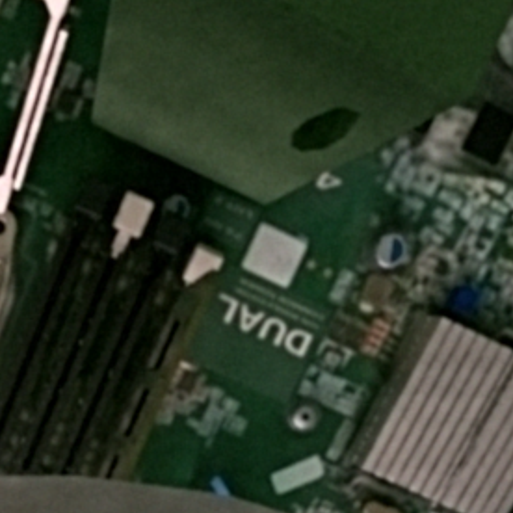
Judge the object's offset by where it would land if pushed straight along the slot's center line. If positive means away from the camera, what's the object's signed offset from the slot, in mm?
+4.1 mm

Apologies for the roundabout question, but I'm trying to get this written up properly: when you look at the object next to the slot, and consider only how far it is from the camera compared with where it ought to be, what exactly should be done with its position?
Move it closer to the camera

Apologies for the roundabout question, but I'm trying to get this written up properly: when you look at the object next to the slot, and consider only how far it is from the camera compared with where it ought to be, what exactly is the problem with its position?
It's too far from the camera

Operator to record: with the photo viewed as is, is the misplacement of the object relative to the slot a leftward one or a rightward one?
Leftward

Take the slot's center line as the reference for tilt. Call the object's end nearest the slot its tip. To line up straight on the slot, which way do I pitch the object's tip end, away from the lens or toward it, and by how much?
Toward the lens, 6°

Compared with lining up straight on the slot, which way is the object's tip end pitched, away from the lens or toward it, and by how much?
Away from the lens, 6°
